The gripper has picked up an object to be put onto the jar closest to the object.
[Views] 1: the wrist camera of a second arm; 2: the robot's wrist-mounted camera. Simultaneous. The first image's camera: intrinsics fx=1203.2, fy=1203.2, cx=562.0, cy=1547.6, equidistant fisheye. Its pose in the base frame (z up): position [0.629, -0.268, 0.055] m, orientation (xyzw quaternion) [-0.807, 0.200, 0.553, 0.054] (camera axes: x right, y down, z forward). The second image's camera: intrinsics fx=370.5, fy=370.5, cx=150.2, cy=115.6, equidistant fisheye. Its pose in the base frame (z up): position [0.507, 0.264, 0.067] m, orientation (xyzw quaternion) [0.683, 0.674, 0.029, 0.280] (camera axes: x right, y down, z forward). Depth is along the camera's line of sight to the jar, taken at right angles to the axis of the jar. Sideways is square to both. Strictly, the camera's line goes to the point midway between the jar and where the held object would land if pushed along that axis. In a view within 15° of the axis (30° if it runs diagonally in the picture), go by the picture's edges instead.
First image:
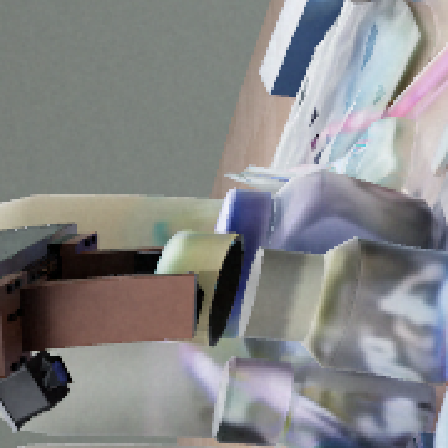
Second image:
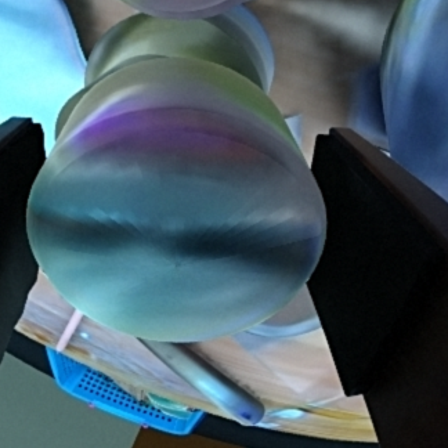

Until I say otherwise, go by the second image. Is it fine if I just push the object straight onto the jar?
No. Swing the object's rear end 12.8° left and 8.9° away from the camera, pivoting on its leading end. Shift the object 10.8 mm left and 9.1 mm away from the camera. Then guide it straight on.
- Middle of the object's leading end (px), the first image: [226, 290]
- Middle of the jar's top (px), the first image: [250, 292]
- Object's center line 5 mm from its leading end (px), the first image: [212, 289]
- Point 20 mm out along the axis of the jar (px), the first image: [193, 288]
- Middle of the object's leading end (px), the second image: [177, 179]
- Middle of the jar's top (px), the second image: [127, 161]
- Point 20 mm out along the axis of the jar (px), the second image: [86, 217]
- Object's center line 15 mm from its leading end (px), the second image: [175, 231]
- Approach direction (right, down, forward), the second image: [0.34, -0.42, 0.84]
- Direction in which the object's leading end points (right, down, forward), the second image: [0.08, -0.41, 0.91]
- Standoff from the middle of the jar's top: 7.3 mm
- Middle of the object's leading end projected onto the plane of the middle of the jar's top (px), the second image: [187, 159]
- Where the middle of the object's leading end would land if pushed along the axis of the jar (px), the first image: [246, 292]
